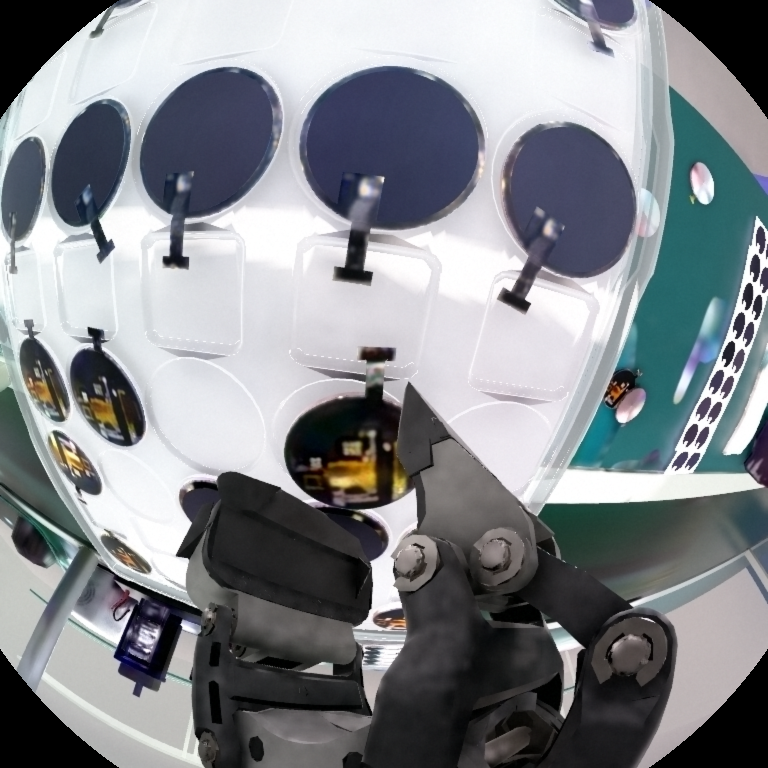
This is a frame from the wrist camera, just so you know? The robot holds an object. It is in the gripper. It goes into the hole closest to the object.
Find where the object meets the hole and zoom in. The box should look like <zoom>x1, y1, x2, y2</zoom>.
<zoom>160, 240, 480, 560</zoom>
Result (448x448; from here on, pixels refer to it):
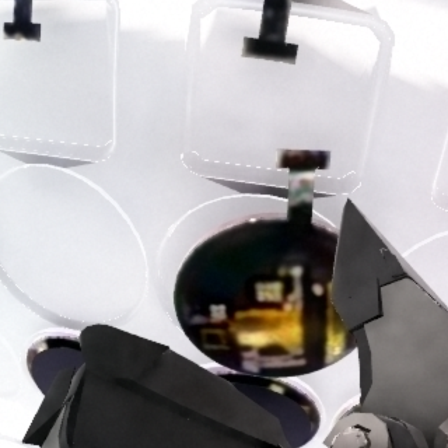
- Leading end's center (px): (276, 301)
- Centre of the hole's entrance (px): (256, 291)
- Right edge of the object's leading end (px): (374, 308)
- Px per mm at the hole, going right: 4.3
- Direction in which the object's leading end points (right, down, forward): [-0.07, -0.44, 0.89]
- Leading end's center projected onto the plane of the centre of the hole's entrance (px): (277, 292)
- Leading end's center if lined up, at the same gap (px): (255, 300)
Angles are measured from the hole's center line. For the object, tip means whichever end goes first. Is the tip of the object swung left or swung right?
It's swung left.
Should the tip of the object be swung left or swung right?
It should be swung right.
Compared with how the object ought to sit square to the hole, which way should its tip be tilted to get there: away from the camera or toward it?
Toward it
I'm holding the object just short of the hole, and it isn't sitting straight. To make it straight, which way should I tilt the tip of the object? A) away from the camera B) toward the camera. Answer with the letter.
B
